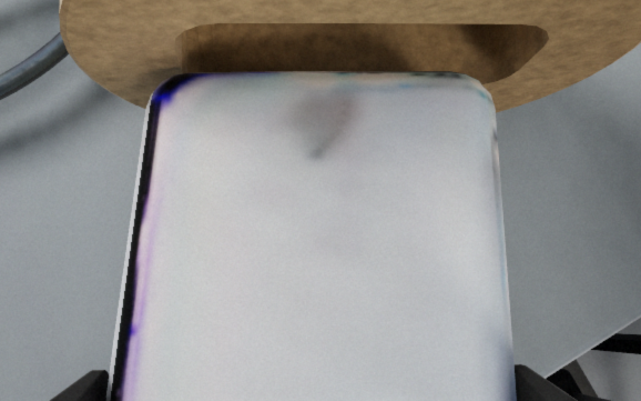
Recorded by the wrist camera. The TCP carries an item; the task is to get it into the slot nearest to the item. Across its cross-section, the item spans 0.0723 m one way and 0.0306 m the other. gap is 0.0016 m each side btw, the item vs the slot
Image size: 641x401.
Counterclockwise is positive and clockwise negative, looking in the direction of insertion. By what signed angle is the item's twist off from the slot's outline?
+9°
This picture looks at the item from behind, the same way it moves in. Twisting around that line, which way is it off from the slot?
Counterclockwise.
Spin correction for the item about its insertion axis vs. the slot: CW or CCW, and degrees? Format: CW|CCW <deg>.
CW 9
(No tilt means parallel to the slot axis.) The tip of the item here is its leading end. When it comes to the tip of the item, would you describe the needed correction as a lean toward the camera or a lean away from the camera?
Toward
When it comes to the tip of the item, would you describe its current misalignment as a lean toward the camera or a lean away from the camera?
Away
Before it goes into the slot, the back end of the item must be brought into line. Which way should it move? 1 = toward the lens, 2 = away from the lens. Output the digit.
2
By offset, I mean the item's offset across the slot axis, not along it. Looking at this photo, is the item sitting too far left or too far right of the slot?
It's sitting too far left.
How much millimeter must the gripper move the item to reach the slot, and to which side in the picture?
8.7 mm to the right
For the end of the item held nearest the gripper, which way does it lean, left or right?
left
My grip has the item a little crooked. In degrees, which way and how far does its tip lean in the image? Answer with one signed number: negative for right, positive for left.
-4°
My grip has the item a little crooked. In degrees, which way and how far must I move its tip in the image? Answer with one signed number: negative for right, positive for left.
4°
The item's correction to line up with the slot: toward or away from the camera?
Toward
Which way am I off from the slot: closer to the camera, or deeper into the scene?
Deeper into the scene.
